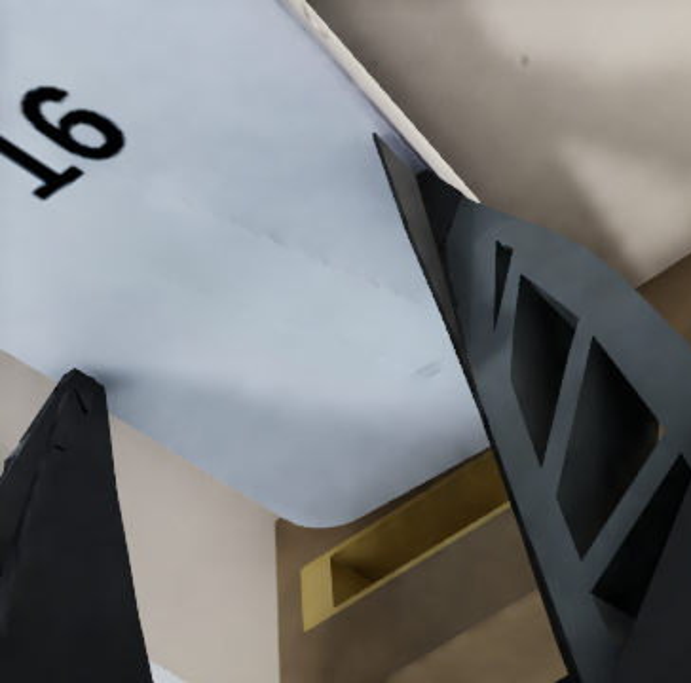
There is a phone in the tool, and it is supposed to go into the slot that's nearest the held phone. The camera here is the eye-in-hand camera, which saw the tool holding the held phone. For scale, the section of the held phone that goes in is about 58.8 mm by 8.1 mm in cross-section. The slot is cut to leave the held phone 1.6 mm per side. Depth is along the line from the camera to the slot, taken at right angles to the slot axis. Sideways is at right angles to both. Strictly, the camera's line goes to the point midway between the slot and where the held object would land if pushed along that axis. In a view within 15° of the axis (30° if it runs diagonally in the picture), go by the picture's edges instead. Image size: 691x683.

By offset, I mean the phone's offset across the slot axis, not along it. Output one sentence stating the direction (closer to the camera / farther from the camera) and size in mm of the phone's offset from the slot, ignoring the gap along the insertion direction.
The phone is 4.7 mm farther from the camera.
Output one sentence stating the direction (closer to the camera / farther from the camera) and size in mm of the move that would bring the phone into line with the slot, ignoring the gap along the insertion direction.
Move it 4.7 mm closer to the camera.
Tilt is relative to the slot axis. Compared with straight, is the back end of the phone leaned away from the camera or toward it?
Toward the camera
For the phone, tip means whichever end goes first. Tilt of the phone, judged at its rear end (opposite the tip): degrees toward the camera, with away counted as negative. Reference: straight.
7°
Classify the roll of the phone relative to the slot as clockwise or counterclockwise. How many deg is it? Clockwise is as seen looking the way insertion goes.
clockwise, 1°
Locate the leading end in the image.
(459, 443)
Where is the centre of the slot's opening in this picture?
(474, 493)
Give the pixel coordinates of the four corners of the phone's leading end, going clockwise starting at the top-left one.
(332, 493), (583, 354), (595, 390), (337, 531)
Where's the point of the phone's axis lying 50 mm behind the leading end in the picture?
(261, 282)
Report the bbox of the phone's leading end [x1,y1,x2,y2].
[332, 354, 595, 531]
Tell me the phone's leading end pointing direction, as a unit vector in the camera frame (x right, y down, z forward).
[0.44, 0.50, 0.75]
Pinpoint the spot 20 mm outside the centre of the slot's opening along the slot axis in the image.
(397, 436)
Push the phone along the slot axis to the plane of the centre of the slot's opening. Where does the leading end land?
(477, 458)
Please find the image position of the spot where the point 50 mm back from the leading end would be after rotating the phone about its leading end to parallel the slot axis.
(239, 272)
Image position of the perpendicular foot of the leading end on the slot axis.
(454, 479)
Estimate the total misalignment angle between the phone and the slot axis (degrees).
7°
